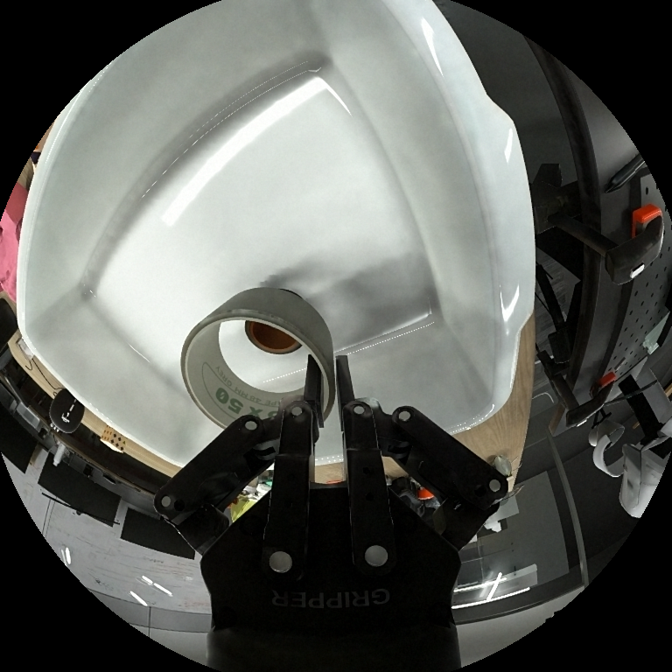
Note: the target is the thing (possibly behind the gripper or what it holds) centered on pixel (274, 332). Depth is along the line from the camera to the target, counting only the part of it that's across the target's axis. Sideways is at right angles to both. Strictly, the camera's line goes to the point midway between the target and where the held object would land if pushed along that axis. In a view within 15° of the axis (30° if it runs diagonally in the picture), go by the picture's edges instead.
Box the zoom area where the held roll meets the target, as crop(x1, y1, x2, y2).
crop(170, 260, 350, 440)
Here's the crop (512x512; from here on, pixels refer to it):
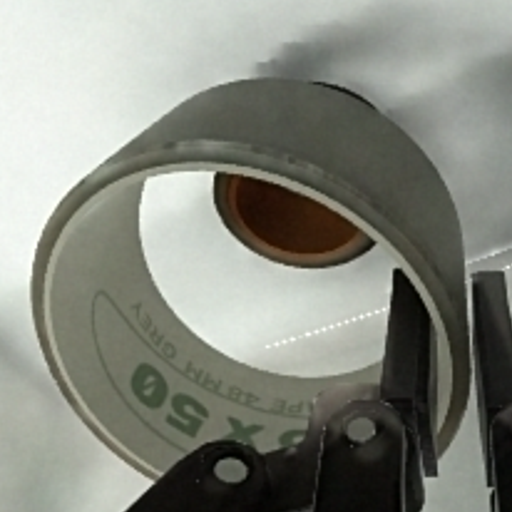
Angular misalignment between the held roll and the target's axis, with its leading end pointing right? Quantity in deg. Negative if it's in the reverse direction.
4
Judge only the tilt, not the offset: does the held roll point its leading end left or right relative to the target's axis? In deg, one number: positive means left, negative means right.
-4
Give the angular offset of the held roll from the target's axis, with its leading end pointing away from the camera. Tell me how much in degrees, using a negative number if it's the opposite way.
17
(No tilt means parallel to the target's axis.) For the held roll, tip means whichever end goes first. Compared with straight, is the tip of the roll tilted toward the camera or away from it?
The tip is tilted 17° away from the camera.
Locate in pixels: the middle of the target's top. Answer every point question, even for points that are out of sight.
(298, 206)
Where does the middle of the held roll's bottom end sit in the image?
(285, 250)
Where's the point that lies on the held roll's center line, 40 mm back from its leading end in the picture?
(245, 342)
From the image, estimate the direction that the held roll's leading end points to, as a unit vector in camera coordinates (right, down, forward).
[-0.04, -0.40, 0.92]
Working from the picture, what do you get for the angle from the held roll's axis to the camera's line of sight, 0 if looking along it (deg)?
29°
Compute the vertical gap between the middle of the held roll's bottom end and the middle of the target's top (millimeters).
16 mm
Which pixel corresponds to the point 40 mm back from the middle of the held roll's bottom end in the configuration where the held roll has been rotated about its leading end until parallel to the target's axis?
(248, 385)
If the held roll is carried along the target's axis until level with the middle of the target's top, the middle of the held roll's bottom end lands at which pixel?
(298, 207)
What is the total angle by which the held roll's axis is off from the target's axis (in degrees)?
18°
